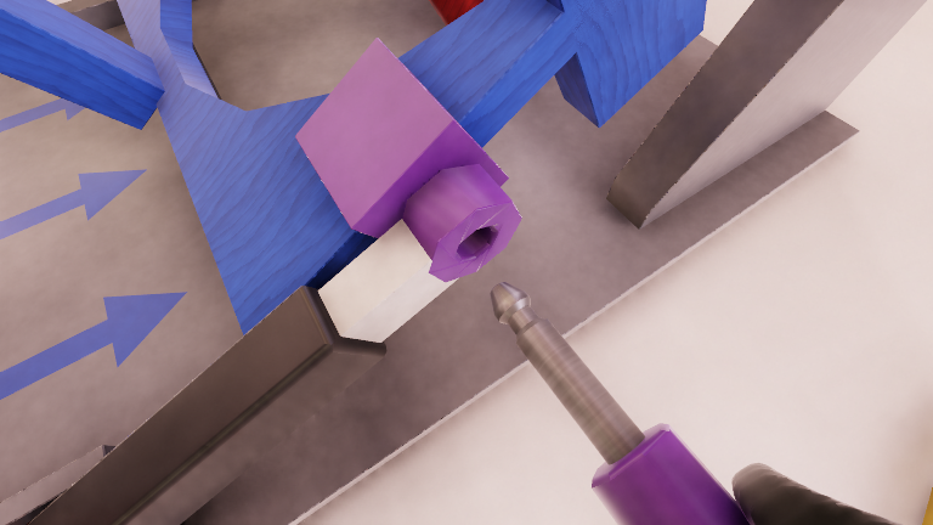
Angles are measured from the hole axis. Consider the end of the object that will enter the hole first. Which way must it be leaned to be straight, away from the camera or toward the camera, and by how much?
Toward the camera, 2°

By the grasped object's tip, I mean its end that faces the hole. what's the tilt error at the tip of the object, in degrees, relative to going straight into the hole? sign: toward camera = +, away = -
-2°

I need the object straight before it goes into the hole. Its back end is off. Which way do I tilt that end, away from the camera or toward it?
Away from the camera.

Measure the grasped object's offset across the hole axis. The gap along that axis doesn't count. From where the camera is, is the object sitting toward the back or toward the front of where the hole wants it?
back

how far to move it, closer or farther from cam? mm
closer, 5.8 mm

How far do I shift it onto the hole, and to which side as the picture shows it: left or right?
2.2 mm to the right

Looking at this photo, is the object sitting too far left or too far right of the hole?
It's sitting too far left.
